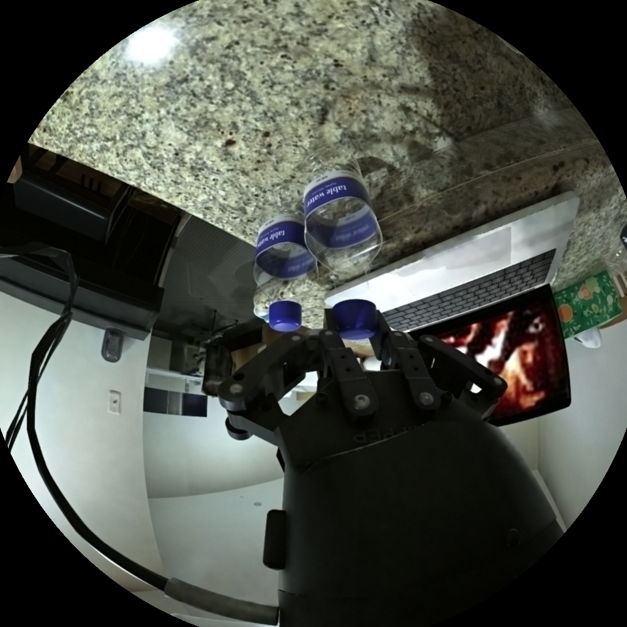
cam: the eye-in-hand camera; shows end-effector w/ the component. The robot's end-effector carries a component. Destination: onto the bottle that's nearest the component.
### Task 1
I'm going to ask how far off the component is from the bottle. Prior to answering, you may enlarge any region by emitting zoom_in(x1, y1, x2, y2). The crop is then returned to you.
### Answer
zoom_in(320, 260, 420, 360)
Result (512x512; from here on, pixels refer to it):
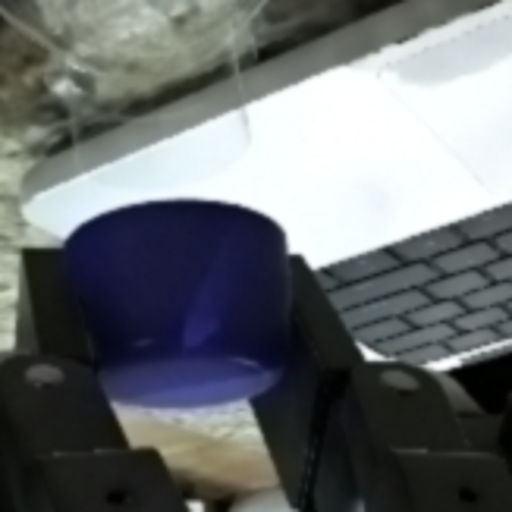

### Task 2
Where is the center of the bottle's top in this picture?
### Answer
[162, 150]

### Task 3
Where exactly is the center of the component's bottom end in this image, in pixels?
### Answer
[175, 247]

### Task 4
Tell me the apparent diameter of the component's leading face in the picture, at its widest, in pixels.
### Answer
223

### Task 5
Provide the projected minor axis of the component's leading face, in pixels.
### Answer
91

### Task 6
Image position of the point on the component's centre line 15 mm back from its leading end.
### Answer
[179, 349]

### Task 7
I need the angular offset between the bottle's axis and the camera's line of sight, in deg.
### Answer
62

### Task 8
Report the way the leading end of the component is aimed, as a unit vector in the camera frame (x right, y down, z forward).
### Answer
[0.03, -0.92, 0.38]

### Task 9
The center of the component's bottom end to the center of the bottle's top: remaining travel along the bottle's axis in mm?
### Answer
14.2 mm

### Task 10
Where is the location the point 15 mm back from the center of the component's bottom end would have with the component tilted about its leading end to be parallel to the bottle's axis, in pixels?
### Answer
[187, 349]

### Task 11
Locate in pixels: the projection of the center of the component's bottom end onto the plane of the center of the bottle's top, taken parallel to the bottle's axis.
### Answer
[163, 156]

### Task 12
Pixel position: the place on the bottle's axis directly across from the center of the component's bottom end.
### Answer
[174, 241]

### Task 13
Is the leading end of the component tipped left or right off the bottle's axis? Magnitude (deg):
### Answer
4 degrees right

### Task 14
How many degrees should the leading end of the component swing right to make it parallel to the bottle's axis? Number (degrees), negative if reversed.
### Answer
-4

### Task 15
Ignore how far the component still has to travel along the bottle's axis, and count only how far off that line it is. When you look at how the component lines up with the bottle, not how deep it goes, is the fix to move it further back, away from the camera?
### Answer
No

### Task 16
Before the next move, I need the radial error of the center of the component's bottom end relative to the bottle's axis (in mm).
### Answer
2.1
